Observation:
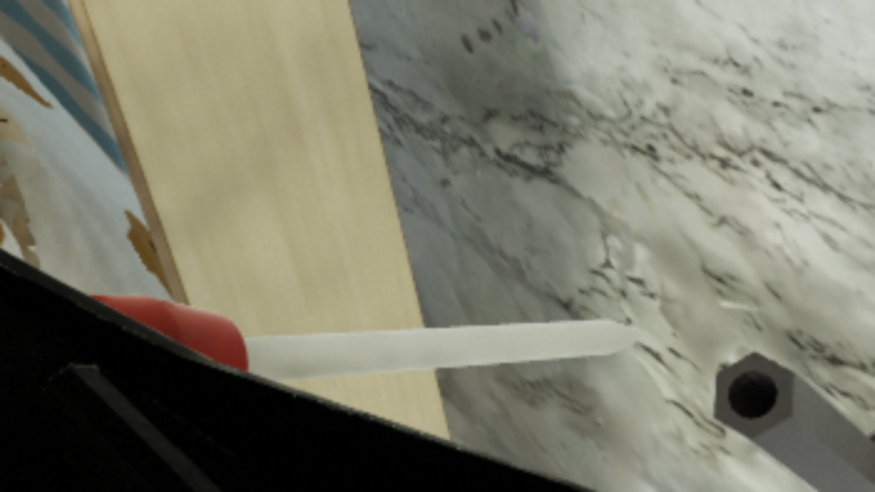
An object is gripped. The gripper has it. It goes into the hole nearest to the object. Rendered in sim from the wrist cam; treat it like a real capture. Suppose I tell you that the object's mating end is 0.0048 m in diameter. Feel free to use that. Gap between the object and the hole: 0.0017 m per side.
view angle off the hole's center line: 29°
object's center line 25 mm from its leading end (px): (540, 341)
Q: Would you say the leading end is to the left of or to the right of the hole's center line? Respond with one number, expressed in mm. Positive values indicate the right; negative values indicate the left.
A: -3
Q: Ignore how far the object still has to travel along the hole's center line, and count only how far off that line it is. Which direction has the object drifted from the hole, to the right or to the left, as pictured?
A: It has drifted to the left.
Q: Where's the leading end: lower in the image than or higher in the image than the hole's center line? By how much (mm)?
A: lower, 2 mm
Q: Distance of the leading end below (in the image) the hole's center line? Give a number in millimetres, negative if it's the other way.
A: 2
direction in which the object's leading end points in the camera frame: [0.70, 0.07, 0.72]
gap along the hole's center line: 34 mm
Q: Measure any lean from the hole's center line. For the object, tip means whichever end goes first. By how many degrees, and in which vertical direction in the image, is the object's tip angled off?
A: 21° up
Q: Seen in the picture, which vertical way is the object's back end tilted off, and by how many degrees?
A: Down, 21°
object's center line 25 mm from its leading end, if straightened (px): (552, 268)
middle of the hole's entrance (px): (752, 394)
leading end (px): (638, 334)
